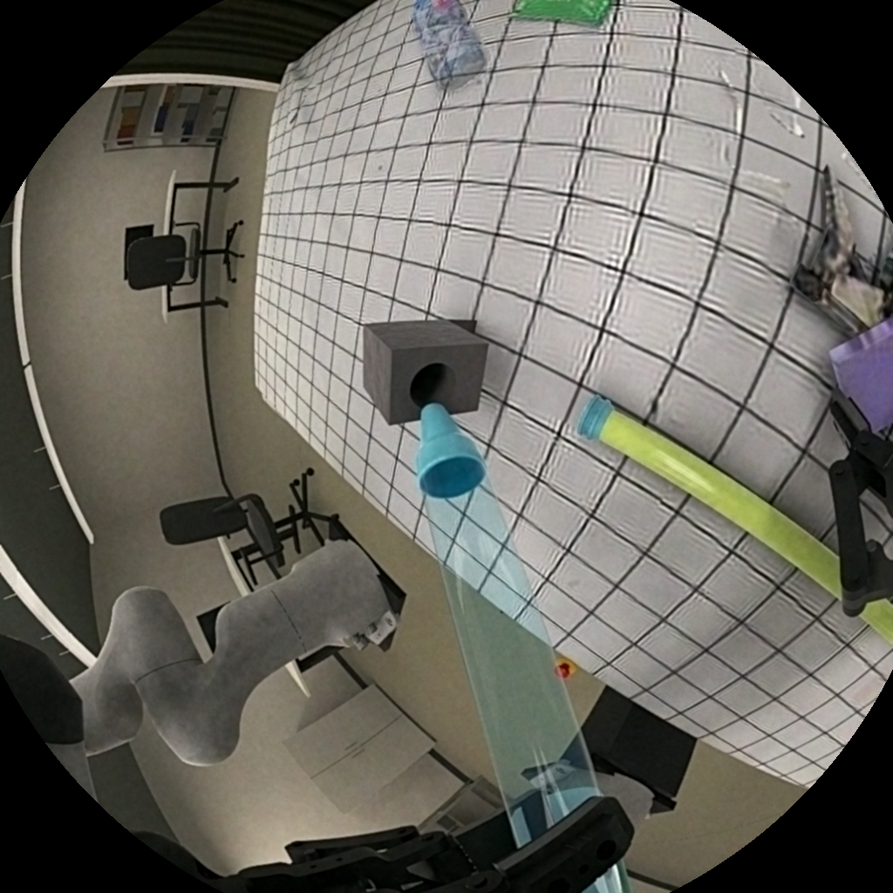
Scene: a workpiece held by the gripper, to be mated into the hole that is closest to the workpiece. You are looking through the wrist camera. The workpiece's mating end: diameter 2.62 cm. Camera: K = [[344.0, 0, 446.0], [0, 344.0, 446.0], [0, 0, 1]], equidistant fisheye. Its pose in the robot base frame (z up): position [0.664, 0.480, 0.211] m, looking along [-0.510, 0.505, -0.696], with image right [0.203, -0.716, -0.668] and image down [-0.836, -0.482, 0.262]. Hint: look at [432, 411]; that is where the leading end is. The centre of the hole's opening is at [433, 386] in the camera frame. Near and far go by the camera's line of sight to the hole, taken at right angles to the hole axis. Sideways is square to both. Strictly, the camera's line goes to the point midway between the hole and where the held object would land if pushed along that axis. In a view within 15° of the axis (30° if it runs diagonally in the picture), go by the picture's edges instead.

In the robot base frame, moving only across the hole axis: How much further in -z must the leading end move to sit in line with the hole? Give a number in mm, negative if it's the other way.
2

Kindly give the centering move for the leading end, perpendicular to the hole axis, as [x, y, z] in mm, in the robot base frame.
[10.5, -0.8, -2.3]

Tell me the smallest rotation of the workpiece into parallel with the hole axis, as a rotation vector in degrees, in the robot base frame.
[11, 4, 12]

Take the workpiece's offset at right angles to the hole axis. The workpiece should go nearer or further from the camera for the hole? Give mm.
Nearer, 5 mm.

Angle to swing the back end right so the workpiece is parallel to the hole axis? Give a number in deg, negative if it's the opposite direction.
17

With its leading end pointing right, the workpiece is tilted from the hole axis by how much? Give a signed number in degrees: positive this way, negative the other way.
17
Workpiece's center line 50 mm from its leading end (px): [455, 486]
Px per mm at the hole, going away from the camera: 1.5
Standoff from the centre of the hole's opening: 9 mm
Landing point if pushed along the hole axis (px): [426, 404]
